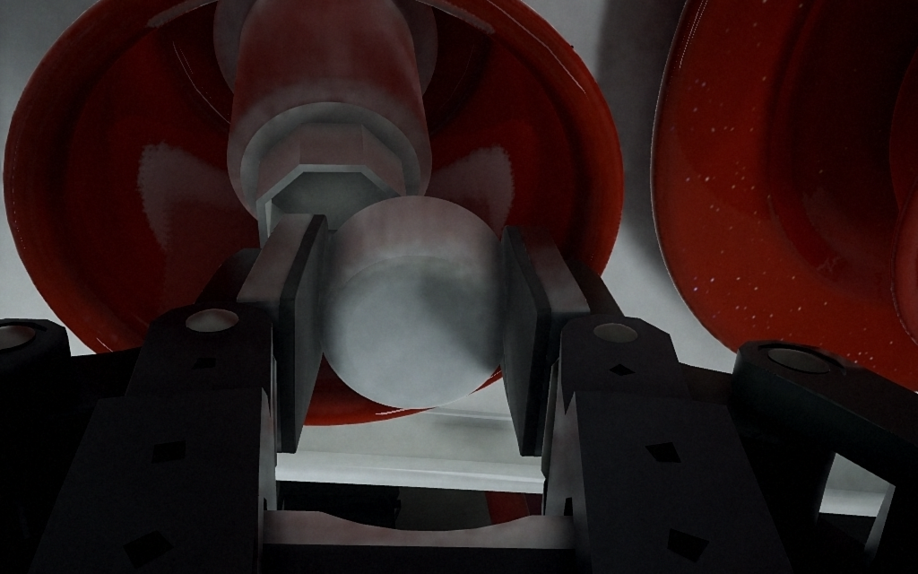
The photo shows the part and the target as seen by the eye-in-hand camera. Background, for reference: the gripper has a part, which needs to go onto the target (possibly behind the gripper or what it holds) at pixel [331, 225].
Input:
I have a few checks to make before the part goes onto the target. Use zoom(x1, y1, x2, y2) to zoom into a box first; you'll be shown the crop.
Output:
zoom(80, 64, 590, 574)
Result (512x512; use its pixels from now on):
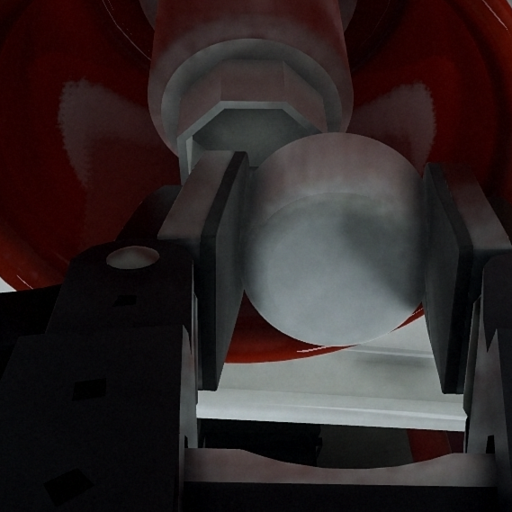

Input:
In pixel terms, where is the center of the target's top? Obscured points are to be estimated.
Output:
(252,161)

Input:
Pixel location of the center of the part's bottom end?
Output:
(337,223)

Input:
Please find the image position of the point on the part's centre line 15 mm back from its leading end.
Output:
(336,270)

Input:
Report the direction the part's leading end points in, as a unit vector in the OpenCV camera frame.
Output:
[-0.05, -0.47, 0.88]

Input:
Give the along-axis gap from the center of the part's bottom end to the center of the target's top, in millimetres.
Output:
9.9 mm

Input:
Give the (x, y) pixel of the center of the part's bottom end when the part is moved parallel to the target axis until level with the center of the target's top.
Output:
(331,184)

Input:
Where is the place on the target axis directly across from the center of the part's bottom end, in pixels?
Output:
(253,201)

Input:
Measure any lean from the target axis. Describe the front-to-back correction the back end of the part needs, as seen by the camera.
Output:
Leaning away from the camera

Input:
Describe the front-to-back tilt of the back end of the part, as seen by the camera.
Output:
Leaning toward the camera

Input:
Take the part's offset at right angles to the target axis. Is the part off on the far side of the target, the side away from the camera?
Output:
Yes

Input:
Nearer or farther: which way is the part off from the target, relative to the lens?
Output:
Farther

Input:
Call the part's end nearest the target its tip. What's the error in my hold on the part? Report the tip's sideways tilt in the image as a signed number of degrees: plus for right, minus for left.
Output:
5.0°

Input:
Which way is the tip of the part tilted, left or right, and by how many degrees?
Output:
Right, 5.0 degrees
